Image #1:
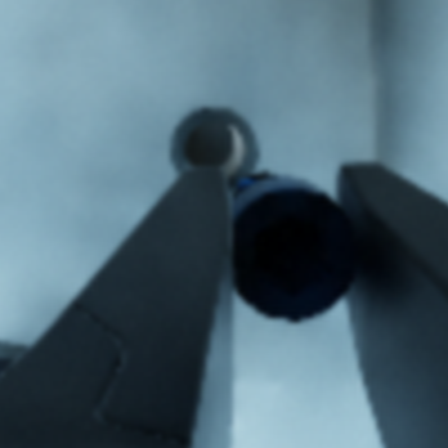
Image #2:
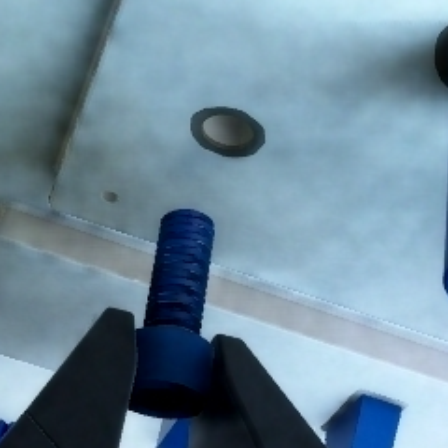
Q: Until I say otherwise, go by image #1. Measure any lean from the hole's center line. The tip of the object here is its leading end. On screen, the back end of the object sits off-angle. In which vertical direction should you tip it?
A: Down

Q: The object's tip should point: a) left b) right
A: a

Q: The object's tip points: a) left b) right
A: b

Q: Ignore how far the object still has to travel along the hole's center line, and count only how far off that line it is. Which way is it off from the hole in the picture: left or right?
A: Right

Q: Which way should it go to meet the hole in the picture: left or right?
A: Left

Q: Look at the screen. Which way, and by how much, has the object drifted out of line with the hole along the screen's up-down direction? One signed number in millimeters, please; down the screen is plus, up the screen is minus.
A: +3 mm

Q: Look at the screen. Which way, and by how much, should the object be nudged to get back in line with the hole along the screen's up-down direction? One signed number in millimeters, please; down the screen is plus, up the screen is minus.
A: -3 mm

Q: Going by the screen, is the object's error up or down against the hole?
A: The error is down on the screen.
